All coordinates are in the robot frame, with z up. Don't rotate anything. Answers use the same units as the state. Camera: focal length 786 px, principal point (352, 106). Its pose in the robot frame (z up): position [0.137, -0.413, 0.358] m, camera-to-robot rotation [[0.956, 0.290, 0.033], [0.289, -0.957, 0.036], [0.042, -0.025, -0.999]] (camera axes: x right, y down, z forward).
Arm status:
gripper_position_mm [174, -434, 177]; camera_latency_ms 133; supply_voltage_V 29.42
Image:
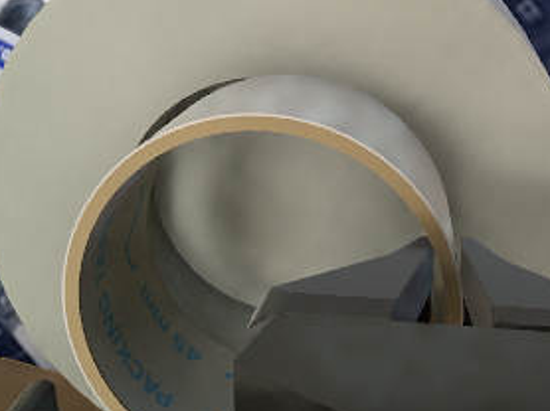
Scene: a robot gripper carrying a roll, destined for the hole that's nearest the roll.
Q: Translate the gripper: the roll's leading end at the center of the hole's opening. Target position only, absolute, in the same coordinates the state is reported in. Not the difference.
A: [169, -436, 169]

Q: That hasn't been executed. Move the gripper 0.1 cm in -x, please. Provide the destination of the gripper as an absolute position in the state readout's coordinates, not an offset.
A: [173, -434, 177]
